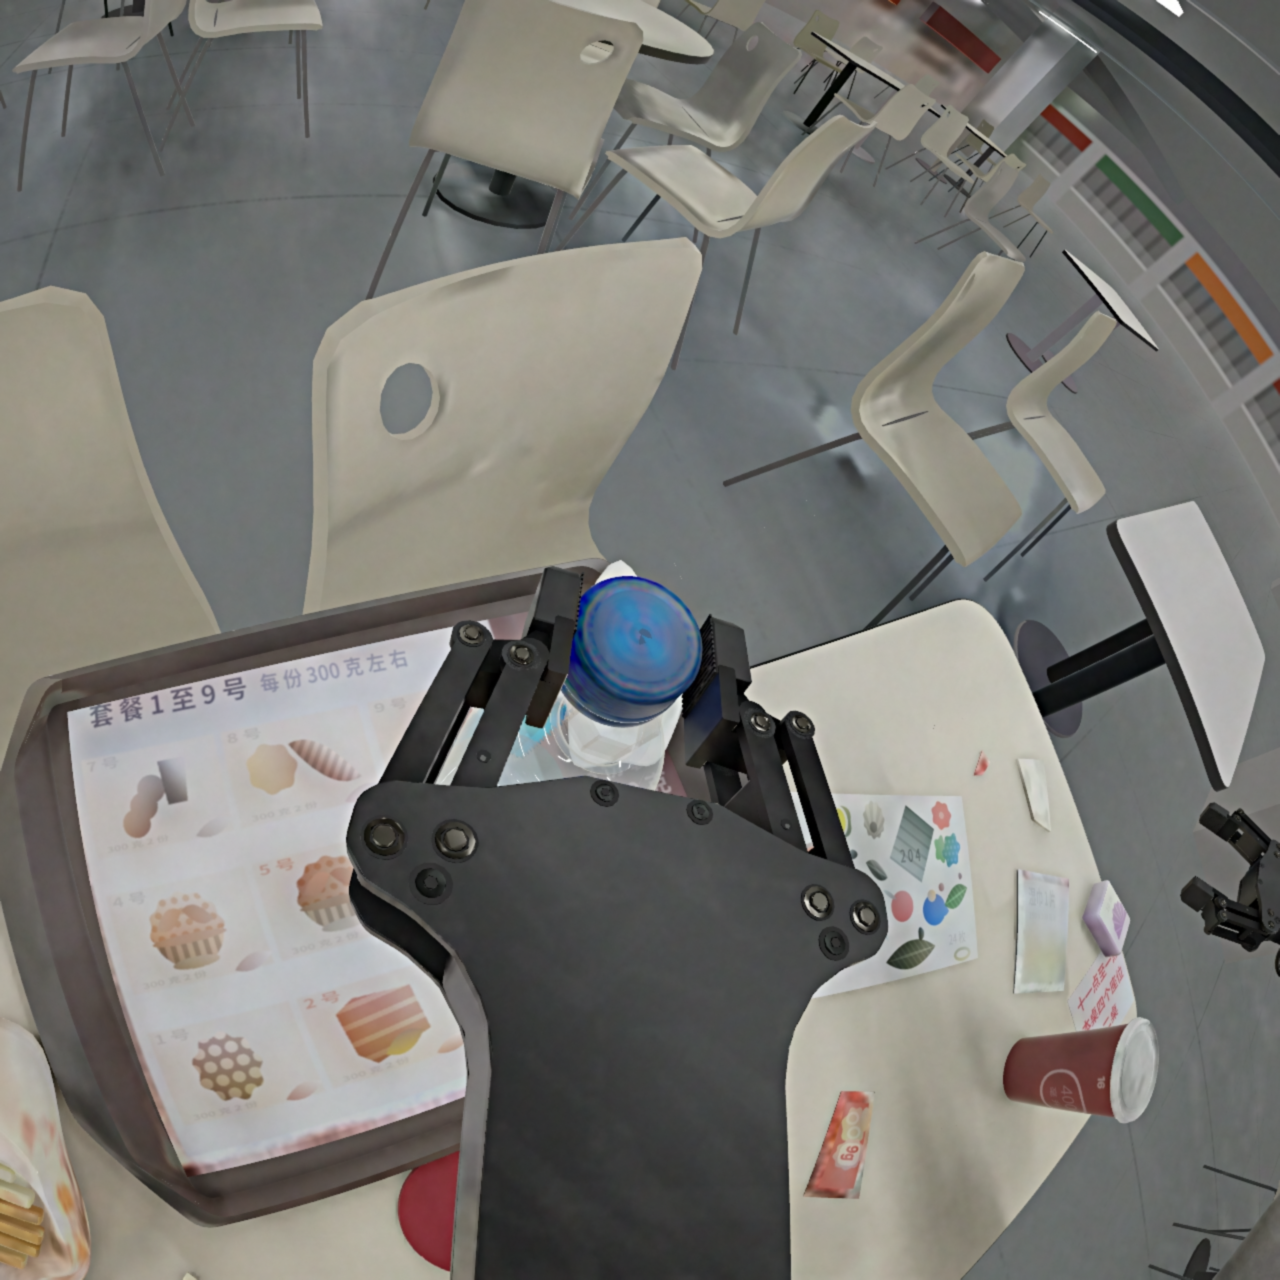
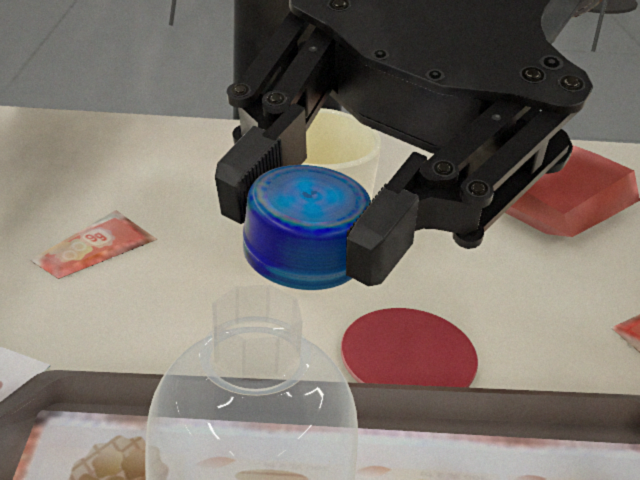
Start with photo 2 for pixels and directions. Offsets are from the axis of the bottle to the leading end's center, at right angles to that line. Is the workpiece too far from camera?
No
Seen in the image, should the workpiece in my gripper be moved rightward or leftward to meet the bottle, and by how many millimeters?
Leftward, 11.8 mm
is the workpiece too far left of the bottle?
no
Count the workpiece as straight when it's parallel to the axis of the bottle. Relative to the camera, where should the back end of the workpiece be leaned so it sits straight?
Away from the camera
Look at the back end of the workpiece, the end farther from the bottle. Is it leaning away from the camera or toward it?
Toward it
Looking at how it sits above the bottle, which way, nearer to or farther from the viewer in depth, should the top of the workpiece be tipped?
Away from the viewer
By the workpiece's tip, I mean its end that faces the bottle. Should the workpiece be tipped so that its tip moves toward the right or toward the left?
Its tip should move toward the right.
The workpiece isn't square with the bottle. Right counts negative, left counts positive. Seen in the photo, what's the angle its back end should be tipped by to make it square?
2.9°
